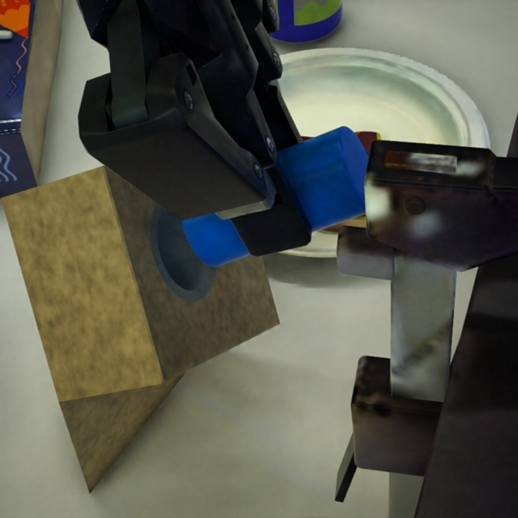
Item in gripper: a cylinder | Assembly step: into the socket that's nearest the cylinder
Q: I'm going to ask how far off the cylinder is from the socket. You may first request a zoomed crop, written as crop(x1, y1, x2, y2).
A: crop(100, 60, 420, 380)
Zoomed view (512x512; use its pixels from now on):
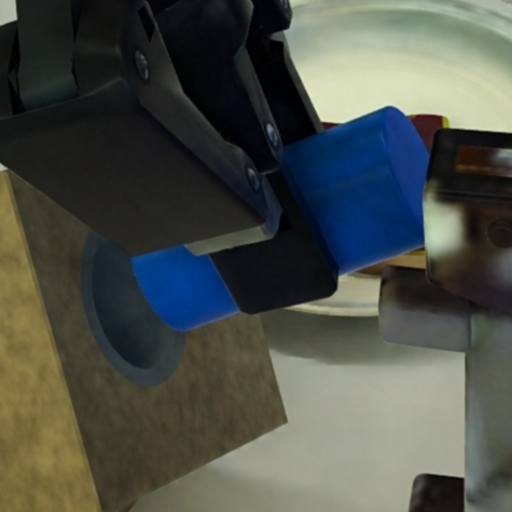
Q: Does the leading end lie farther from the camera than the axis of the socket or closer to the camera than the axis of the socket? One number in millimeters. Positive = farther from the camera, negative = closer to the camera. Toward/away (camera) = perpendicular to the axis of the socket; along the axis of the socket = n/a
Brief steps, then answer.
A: Leading end at (162, 268), socket at (135, 299)
Gap along the axis ≈ 10.4 mm
Pushed straight in, it lands at (123, 278)
Its miss has a component of 6.8 px closer to the camera
Scale that way ≈ 2.56 px/mm
Offset = 6.8 / 2.56 = 2.7 mm
Answer: -2.7
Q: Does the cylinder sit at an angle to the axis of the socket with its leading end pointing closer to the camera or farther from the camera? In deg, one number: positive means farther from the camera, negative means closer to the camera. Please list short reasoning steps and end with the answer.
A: If it were straight, the cylinder would be seen about 57° from end-on
It's seen about 65° from end-on
Its rear end leans 65 - 57 = 8° farther from the camera, so its leading end points closer to the camera
Answer: -8
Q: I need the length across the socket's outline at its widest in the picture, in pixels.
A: 143 px
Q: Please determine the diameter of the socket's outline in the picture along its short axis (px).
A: 80 px
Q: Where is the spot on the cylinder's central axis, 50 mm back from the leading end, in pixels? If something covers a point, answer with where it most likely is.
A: (371, 189)
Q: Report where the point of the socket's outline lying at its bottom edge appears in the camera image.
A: (153, 368)
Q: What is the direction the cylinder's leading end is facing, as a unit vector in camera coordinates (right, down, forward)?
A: [-0.87, 0.31, 0.39]
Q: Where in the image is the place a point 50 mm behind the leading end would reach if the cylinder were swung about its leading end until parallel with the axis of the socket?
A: (366, 214)
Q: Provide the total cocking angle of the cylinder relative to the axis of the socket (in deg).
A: 9°
